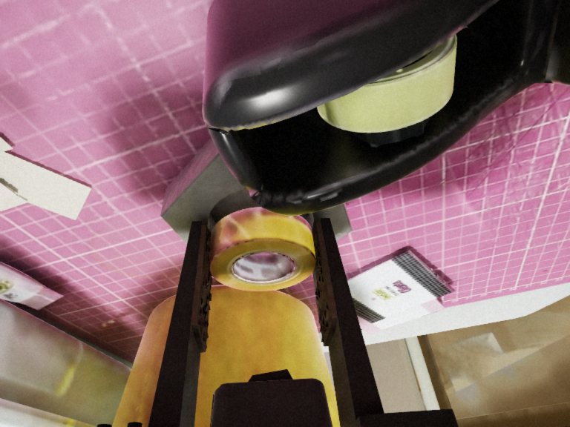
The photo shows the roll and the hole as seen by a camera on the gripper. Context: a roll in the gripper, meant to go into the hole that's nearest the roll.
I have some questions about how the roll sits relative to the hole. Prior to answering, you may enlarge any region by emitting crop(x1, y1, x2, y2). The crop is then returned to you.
crop(170, 150, 350, 330)
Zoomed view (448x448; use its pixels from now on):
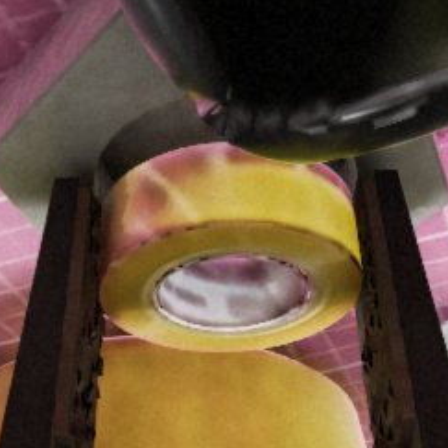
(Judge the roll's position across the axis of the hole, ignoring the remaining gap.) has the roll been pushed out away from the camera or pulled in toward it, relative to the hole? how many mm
pushed out away from the camera, 2.3 mm
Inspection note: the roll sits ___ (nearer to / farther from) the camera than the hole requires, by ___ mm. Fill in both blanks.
Farther from, 2.3 mm
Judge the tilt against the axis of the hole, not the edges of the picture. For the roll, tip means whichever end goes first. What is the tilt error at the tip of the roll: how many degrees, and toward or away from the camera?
5° toward the camera
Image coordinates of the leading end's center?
(228, 217)
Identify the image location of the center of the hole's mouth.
(227, 186)
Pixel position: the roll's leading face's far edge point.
(230, 278)
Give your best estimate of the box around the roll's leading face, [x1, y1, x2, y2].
[102, 140, 352, 278]
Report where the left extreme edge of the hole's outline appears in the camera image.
(95, 191)
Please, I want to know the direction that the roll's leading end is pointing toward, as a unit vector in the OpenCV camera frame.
[-0.07, -0.80, 0.59]
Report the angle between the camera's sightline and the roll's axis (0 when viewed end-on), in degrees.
57°
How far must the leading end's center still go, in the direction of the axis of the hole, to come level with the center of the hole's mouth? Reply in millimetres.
5.3 mm
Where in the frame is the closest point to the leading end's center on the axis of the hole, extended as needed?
(228, 209)
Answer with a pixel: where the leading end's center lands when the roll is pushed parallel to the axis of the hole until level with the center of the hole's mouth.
(227, 194)
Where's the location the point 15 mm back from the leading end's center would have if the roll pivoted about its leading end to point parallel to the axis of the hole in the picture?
(231, 287)
